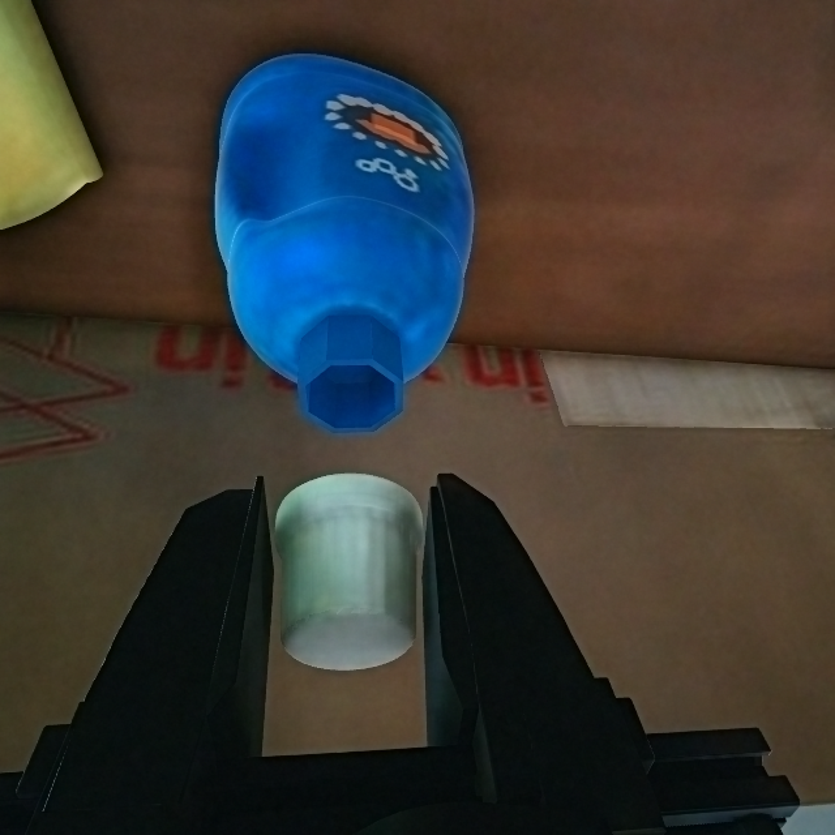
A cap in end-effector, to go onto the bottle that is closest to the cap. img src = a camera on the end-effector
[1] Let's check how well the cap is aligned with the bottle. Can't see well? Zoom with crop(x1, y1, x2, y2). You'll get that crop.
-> crop(130, 260, 630, 760)
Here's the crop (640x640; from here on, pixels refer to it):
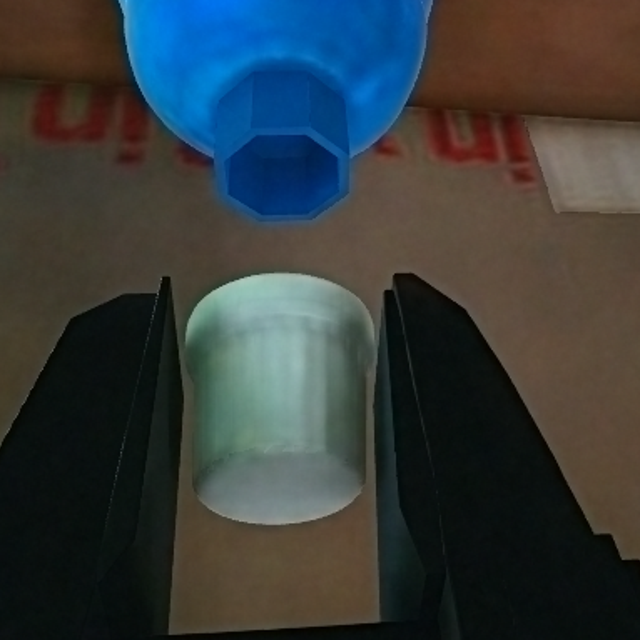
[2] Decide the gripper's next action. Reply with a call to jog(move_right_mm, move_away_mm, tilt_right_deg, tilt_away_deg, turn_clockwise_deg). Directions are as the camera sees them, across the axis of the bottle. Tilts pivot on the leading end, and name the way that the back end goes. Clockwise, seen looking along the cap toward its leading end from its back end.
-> jog(0.4, -12.5, 0, 3, 0)
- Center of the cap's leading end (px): (281, 328)
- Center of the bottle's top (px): (283, 176)
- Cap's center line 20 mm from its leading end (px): (280, 461)
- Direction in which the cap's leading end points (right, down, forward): [-0.08, -0.70, 0.71]
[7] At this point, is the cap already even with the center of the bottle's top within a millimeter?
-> No
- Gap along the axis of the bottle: 17.8 mm
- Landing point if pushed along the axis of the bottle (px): (280, 232)
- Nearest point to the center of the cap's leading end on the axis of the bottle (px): (284, 274)
